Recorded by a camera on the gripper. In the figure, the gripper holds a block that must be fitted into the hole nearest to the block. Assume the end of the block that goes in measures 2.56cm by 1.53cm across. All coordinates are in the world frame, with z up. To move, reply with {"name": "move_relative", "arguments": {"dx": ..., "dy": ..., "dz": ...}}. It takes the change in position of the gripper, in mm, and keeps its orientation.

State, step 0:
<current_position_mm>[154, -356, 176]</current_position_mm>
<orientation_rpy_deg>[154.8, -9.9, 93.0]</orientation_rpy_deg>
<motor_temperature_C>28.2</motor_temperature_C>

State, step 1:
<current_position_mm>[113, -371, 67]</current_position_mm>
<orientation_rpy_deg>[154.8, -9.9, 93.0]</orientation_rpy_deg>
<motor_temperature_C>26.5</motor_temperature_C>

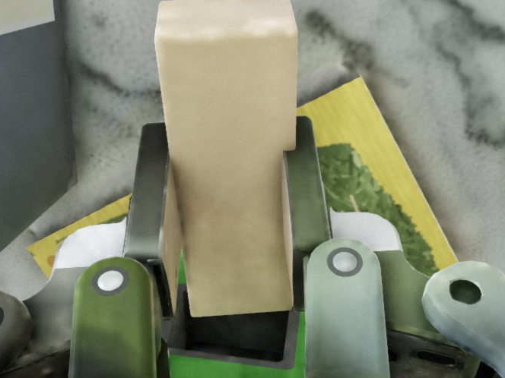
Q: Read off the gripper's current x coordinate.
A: 113 mm
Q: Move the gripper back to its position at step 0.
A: {"name": "move_relative", "arguments": {"dx": 41, "dy": 15, "dz": 109}}
